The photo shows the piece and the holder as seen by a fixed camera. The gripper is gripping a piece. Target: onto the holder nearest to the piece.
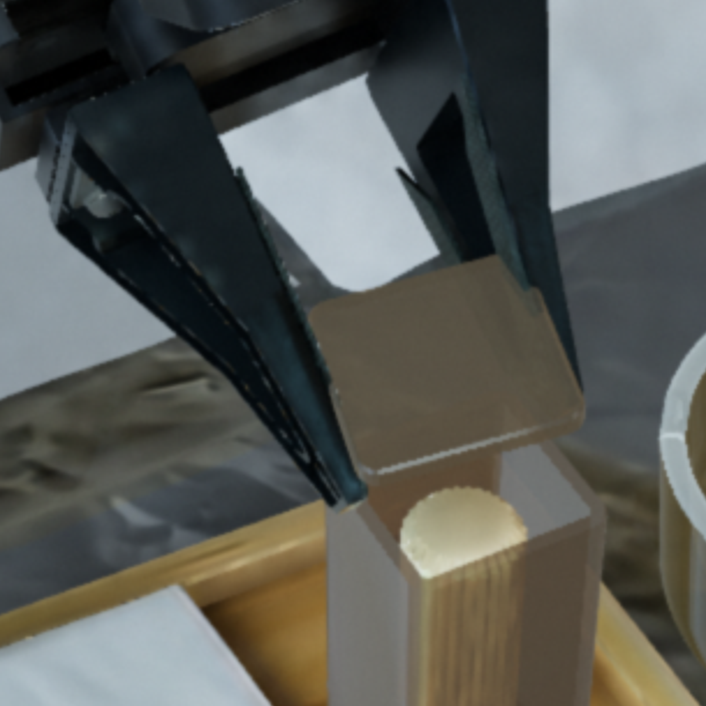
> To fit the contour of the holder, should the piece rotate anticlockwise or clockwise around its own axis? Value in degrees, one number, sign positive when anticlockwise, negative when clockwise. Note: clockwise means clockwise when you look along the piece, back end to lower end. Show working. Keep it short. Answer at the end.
Across its lower end, its midline runs from (331, 403) to (556, 341)
Matched to the holder, that would run from (341, 421) to (546, 323)
So it's rolled about 12° clockwise
=> 12
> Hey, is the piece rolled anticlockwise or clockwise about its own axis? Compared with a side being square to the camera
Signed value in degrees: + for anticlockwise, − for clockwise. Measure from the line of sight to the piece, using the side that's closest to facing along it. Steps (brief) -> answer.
Across its lower end, its midline runs from (331, 403) to (556, 341)
Square to the camera, that would run from (327, 384) to (561, 359)
So it's rolled about 12° anticlockwise
=> 12
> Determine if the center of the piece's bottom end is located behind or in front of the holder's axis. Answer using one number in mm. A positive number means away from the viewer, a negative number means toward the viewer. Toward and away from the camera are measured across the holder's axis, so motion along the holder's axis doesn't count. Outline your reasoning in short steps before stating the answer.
Lower end at (444, 372), holder at (464, 486)
Gap along the axis ≈ 28.9 mm
Pushed straight on, it lands at (441, 492)
Its miss has a component of 7.5 px toward the viewer
Scale that way ≈ 3.99 px/mm
Offset = 7.5 / 3.99 = 1.9 mm
=> -1.9
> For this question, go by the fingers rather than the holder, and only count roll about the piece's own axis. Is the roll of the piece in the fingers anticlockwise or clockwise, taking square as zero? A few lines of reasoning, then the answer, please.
Across its lower end, its midline runs from (331, 403) to (556, 341)
Square in the fingers, that would run from (340, 420) to (546, 324)
So it's rolled about 12° clockwise
=> clockwise
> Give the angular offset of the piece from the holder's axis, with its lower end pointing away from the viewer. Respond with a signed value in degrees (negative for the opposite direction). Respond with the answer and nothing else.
9
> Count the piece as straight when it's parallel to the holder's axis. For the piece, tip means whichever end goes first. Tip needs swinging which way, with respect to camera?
Toward the camera.
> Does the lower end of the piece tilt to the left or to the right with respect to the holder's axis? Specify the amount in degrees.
5 degrees right
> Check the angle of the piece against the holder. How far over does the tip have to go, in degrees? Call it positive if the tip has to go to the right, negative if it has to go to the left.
-5°
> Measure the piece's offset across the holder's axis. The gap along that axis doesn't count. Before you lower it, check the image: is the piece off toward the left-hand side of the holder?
Yes
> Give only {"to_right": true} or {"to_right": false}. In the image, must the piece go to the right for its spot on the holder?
{"to_right": true}
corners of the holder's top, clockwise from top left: (313, 453), (506, 384), (618, 519), (417, 597)
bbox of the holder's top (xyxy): [313, 384, 618, 597]
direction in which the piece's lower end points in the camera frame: [0.08, 0.60, 0.79]
